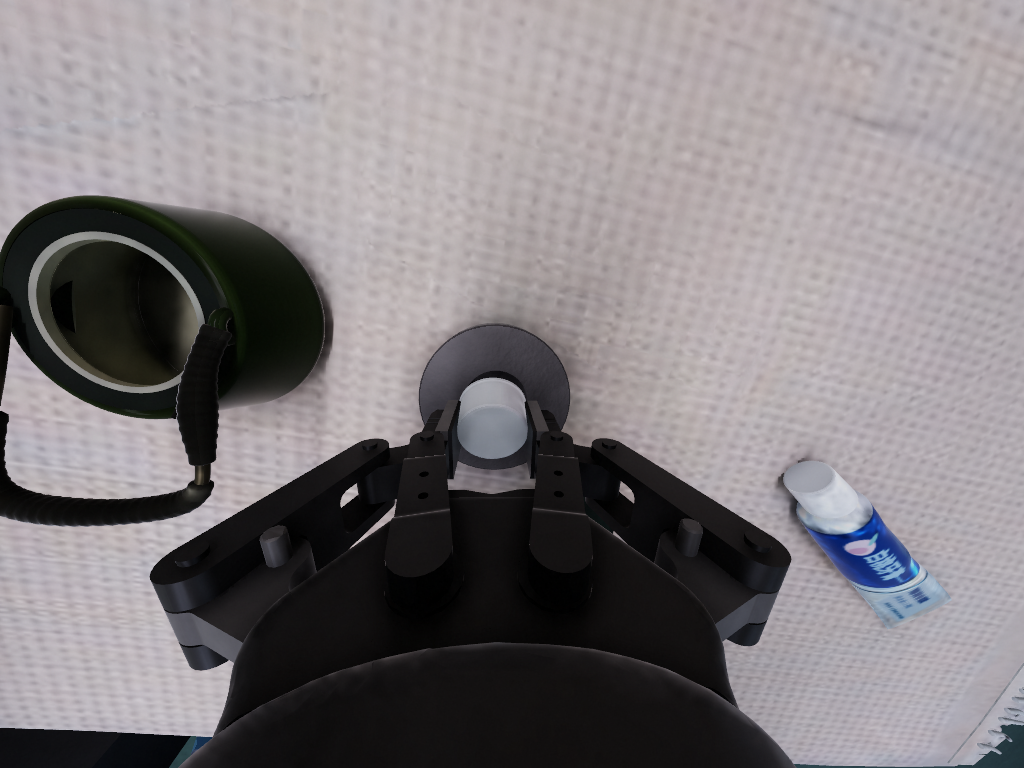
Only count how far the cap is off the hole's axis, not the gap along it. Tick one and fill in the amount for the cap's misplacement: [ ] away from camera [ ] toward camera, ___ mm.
Toward camera, 2.1 mm
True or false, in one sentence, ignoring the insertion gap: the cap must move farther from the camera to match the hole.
True, it must move farther from the camera.
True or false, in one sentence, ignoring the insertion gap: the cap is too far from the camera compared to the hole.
False, it is not too far from the camera.
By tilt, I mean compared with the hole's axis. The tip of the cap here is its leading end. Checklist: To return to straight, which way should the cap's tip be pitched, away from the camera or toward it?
The tip should be pitched 18° away from the camera.
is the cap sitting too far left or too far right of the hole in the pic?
too far left
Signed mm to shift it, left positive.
-1.7 mm
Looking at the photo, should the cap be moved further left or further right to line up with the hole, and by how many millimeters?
Further right, 1.7 mm
